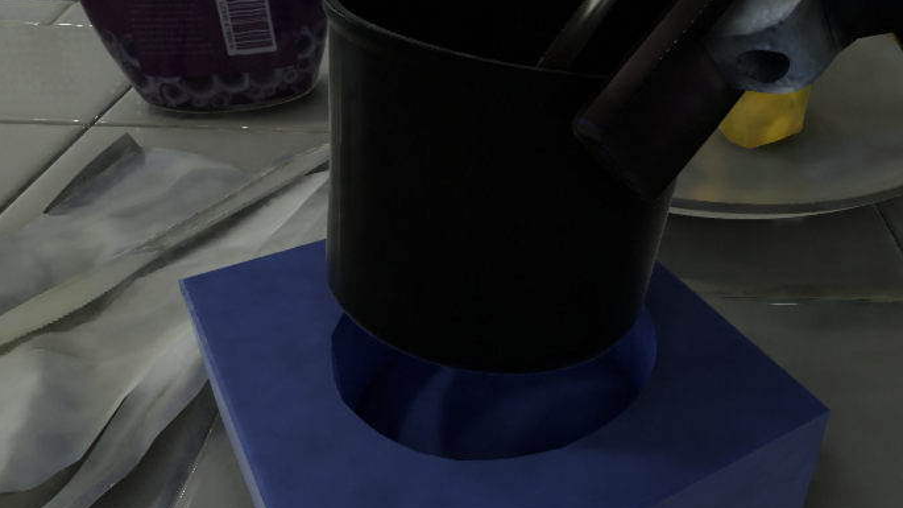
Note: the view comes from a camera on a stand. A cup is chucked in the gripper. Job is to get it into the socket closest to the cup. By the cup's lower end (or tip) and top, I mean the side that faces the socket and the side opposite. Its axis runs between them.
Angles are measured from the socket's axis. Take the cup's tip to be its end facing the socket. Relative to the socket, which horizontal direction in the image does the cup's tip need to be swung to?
Right
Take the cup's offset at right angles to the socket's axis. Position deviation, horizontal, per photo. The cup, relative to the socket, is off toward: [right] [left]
Left
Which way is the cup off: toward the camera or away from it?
Away from the camera, 5.1 mm.
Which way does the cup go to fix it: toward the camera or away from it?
Toward the camera, 5.1 mm.
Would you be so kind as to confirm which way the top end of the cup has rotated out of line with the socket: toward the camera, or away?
Away
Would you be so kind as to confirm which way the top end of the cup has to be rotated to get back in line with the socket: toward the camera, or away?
Toward
